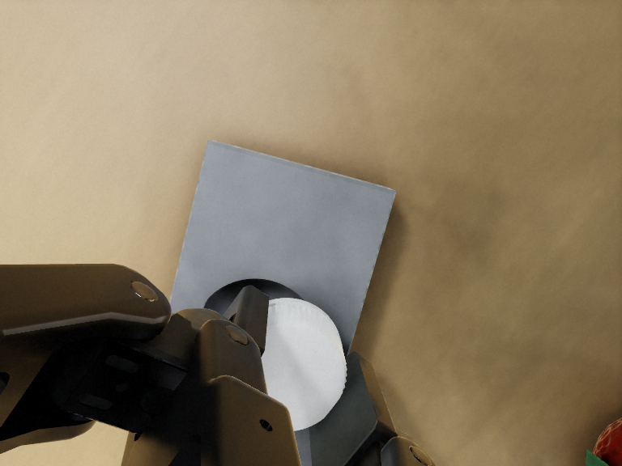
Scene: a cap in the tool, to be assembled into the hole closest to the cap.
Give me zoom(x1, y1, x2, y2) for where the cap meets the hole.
zoom(60, 96, 430, 466)
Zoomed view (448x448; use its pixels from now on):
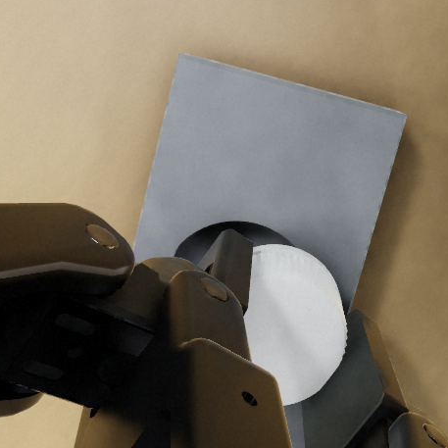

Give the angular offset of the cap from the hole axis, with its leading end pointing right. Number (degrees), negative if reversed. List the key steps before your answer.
Leading end at (273, 309)
10 mm back along its center line: (274, 327)
If it were straight, that would be at (270, 326)
The difference has a component of 4.1 px right
At about 4.65 px/mm, that's 4.1 / 4.65 = 0.9 mm
Its back end leans asin(0.9 / 10) = 5° that way, so its leading end points left
=> -5

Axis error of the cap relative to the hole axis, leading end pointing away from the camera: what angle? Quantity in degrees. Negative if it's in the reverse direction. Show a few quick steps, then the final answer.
If it were straight, the cap would be seen about 21° from end-on
It's seen about 23° from end-on
Its back end leans 23 - 21 = 2° farther from the camera, so its leading end points closer to the camera
=> -2

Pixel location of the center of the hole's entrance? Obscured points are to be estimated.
(237, 297)

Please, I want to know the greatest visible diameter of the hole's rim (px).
156 px

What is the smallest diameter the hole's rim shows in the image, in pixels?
149 px

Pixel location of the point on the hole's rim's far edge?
(219, 368)

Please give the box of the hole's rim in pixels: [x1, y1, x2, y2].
[159, 221, 315, 371]

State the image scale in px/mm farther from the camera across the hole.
4.1

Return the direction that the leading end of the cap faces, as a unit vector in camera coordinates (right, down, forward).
[-0.06, -0.18, 0.98]

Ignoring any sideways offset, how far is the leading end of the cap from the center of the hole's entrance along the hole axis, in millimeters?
1.8 mm

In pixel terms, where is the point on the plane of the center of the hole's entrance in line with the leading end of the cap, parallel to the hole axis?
(273, 306)
